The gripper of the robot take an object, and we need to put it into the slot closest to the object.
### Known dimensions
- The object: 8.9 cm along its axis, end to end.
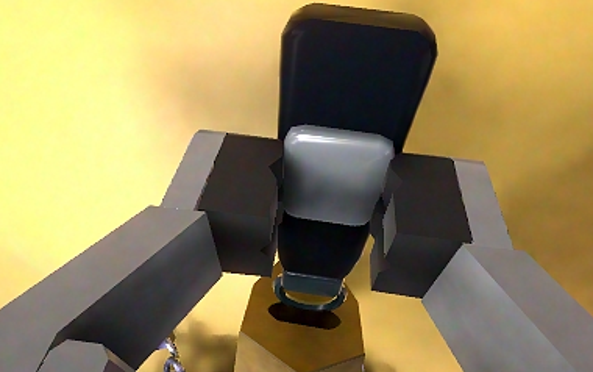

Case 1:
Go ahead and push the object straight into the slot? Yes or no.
No. Swing the object's back end 26° away from the camera, pivoting on its leading end. Then slide it straight in.
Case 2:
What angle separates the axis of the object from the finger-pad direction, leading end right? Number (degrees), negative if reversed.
-1
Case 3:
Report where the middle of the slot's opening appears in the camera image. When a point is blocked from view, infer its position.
(304, 315)
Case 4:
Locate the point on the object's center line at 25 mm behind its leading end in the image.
(313, 269)
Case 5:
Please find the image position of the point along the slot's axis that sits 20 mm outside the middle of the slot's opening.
(315, 261)
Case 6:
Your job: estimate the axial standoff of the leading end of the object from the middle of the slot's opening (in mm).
2.7
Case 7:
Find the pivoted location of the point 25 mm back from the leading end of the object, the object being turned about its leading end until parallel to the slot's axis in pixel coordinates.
(320, 238)
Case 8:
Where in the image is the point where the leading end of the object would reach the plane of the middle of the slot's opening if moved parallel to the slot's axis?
(304, 314)
